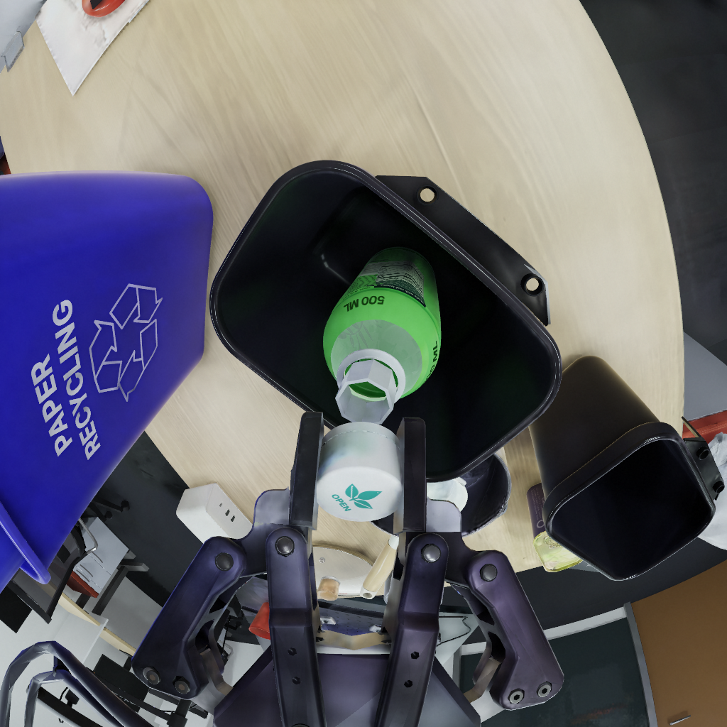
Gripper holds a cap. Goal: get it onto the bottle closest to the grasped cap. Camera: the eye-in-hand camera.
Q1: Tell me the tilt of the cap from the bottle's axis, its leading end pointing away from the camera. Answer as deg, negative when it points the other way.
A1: -4
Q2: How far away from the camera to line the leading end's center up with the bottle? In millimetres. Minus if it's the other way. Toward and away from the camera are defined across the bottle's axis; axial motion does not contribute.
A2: -2.2
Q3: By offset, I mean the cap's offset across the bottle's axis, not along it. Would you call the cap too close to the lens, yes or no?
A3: No
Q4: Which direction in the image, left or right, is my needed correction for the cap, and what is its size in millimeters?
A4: Left, 3.6 mm
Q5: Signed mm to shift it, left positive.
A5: 3.6 mm
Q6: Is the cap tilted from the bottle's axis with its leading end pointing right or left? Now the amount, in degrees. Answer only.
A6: Left, 9°
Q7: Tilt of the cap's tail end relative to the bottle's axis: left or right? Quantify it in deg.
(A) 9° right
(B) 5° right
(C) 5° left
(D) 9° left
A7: A
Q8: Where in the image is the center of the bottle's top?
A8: [364, 403]
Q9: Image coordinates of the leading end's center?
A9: [360, 451]
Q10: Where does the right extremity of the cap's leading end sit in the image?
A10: [400, 457]
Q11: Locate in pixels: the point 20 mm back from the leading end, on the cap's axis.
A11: [359, 496]
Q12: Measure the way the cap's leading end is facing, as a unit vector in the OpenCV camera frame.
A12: [0.01, -0.54, 0.84]
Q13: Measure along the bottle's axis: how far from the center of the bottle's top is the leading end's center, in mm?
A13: 27.2 mm
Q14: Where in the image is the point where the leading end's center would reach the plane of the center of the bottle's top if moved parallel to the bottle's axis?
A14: [371, 409]
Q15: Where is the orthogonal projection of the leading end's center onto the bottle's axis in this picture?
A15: [352, 444]
